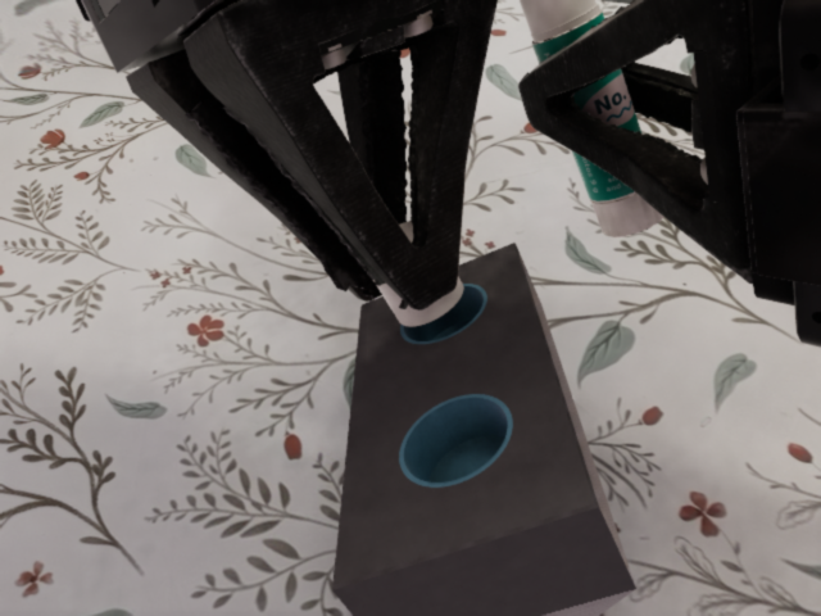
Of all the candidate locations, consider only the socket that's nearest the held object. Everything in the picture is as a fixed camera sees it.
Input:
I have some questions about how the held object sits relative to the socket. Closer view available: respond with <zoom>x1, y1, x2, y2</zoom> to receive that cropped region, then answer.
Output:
<zoom>370, 250, 520, 400</zoom>
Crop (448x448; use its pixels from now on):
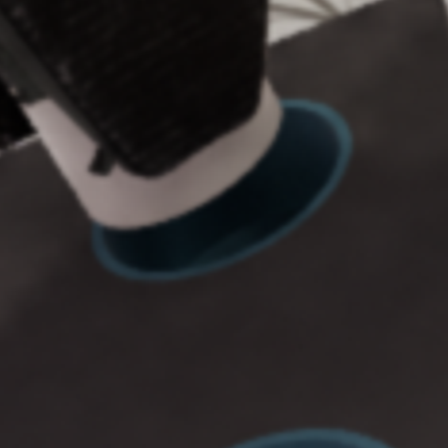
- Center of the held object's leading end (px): (183, 156)
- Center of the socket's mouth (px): (219, 186)
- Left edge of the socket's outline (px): (104, 245)
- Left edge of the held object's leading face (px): (88, 211)
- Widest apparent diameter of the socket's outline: 258 px
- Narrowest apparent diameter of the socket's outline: 129 px
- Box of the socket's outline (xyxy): [102, 106, 339, 271]
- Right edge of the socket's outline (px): (334, 126)
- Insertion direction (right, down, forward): [0.42, 0.77, 0.48]
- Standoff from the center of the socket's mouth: 4.8 mm
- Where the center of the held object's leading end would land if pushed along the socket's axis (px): (204, 198)
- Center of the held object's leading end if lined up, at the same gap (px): (197, 144)
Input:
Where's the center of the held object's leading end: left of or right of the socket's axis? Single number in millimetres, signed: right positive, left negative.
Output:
-1.7
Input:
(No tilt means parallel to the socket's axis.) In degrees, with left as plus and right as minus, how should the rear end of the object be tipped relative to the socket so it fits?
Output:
-3°
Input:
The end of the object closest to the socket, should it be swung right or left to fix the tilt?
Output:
It should be swung left.
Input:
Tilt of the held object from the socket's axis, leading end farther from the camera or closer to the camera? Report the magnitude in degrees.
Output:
Closer, 2°
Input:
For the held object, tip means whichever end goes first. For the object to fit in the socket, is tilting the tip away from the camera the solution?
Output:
Yes
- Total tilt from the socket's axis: 4°
